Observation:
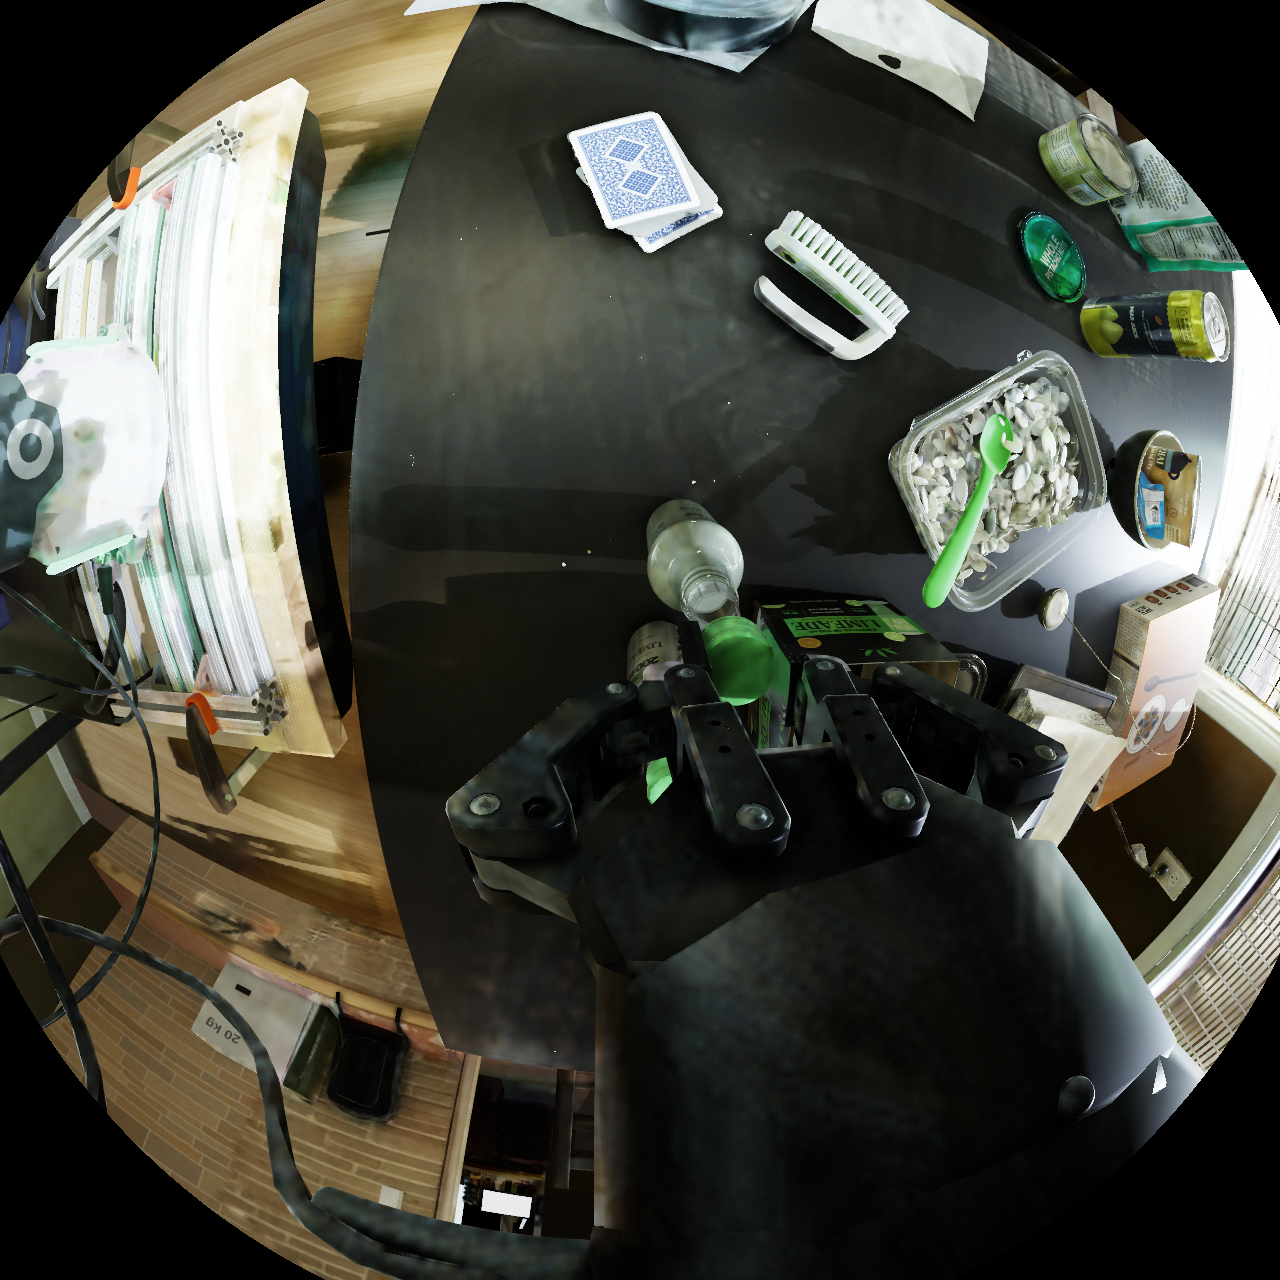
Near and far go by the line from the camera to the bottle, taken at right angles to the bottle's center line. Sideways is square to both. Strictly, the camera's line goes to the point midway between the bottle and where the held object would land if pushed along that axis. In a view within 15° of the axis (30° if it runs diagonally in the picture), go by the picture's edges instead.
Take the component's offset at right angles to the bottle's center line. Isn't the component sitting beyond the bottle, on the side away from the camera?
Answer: Yes
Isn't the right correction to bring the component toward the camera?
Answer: Yes
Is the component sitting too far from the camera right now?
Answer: Yes
